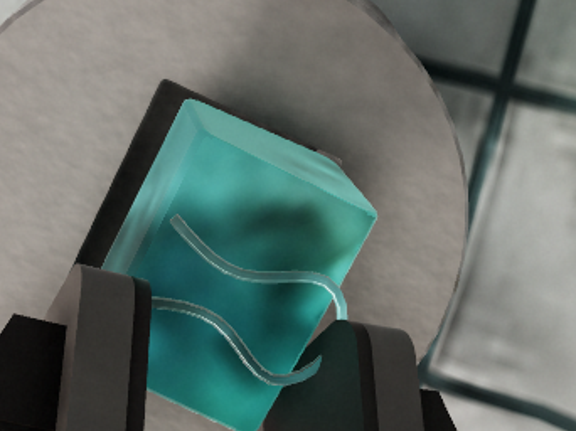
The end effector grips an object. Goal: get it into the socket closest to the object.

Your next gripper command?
Swing the object's rear end 2.9° left and 6.1° closer to the camera, pivoting on its leading end. Shift the object 1.4 mm left. Then push it straight in.

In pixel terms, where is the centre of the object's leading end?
x=206, y=231

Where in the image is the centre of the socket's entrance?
x=195, y=238

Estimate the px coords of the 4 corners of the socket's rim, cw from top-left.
x=162, y=76, x=344, y=160, x=227, y=385, x=50, y=312

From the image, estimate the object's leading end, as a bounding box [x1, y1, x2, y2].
[81, 93, 333, 355]

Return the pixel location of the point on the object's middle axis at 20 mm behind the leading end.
x=238, y=308

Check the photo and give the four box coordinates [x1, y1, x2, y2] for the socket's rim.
[50, 76, 344, 385]

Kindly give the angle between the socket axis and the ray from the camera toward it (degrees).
18.4°

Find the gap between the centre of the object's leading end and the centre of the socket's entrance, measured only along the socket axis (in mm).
1.8 mm

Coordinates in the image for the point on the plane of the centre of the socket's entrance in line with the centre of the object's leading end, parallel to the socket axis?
x=205, y=227

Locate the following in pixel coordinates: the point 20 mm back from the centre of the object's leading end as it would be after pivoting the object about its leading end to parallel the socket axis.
x=223, y=292
